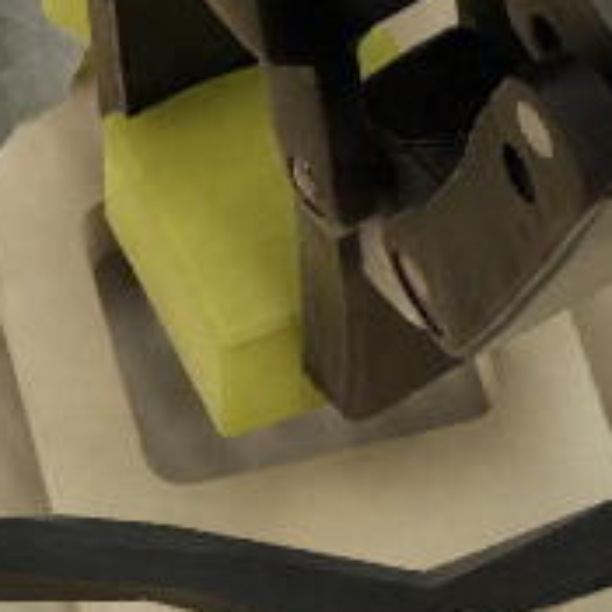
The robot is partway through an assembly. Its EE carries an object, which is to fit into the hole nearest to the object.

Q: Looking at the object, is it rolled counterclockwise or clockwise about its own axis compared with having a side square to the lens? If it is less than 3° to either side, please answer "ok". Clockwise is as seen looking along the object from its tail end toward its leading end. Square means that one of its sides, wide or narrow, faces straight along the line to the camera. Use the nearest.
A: counterclockwise
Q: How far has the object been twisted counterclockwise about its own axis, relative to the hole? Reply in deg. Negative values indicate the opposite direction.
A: +10
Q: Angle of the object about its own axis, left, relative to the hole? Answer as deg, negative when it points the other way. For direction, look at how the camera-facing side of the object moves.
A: -10
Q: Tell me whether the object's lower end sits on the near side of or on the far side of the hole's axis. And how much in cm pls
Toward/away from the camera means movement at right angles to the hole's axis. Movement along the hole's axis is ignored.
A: 0.09 cm to the far side
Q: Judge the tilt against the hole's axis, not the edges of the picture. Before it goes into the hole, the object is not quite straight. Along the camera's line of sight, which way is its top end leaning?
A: Away from the camera
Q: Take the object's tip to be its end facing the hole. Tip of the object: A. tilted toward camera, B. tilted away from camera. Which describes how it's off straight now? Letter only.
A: A
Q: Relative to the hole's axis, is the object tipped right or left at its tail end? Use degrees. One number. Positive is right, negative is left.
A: +2
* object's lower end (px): (303, 280)
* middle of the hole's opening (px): (288, 307)
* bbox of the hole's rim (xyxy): [73, 128, 509, 493]
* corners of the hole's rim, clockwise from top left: (73, 205), (417, 128), (509, 412), (153, 493)
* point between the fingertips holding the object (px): (310, 232)
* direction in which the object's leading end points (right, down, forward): [0.00, 0.57, 0.82]
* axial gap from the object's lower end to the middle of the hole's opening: 0.32 cm
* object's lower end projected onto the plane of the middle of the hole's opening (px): (304, 298)
